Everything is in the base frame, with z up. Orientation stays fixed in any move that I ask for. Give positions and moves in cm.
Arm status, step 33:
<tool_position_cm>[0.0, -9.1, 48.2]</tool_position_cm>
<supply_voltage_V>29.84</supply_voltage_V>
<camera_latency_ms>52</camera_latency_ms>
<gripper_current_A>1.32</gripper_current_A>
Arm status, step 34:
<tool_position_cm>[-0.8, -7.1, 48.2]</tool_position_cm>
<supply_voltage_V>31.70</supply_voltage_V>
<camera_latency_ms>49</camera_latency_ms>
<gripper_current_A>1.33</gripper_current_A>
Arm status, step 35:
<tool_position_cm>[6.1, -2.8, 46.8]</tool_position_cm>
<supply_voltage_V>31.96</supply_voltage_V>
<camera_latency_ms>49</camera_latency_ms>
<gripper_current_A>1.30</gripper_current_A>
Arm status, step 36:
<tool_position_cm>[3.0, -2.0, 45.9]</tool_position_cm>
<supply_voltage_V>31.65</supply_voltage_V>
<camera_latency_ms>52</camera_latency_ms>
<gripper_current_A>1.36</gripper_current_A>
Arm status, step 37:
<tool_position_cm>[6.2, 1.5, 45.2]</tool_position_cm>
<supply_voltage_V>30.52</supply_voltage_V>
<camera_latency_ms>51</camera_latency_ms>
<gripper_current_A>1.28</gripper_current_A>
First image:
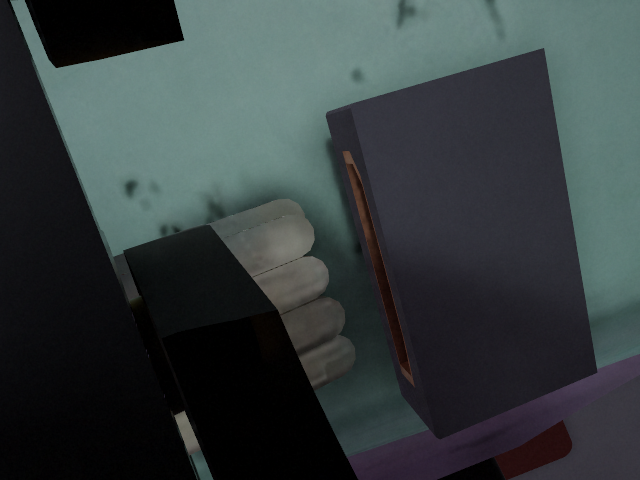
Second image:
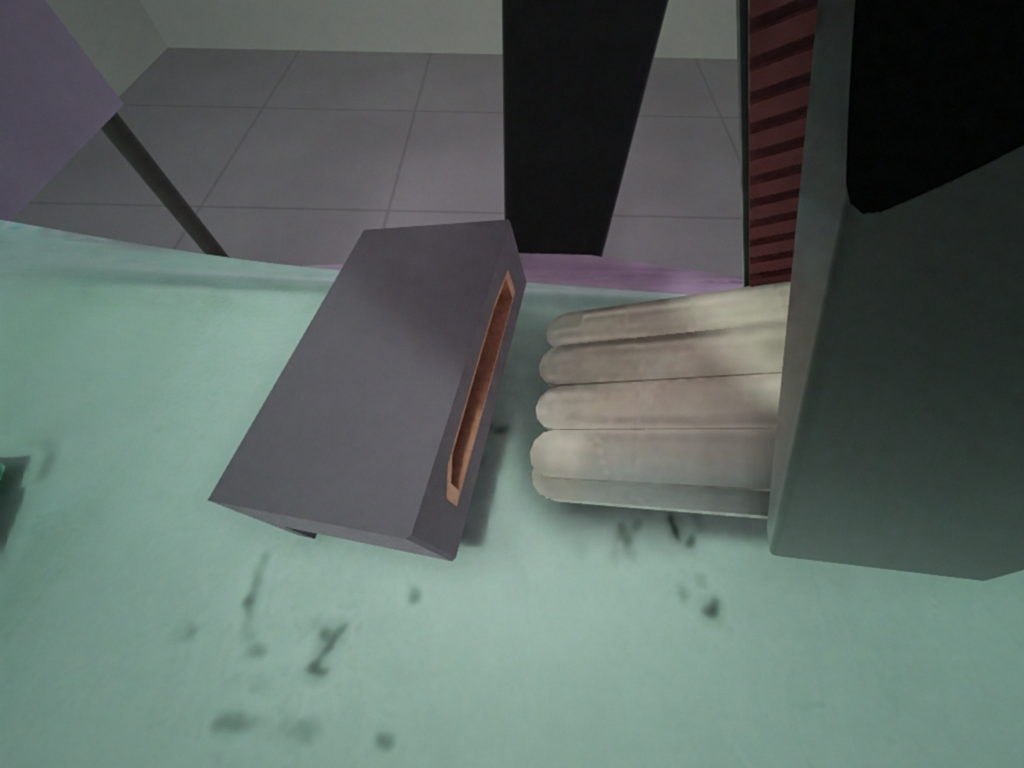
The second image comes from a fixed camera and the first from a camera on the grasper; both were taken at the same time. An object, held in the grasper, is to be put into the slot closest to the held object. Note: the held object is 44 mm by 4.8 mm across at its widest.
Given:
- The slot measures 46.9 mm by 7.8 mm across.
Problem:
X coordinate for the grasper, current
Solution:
6.2
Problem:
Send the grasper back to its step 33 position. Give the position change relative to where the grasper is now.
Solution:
[-6.2, -10.6, 3.0]
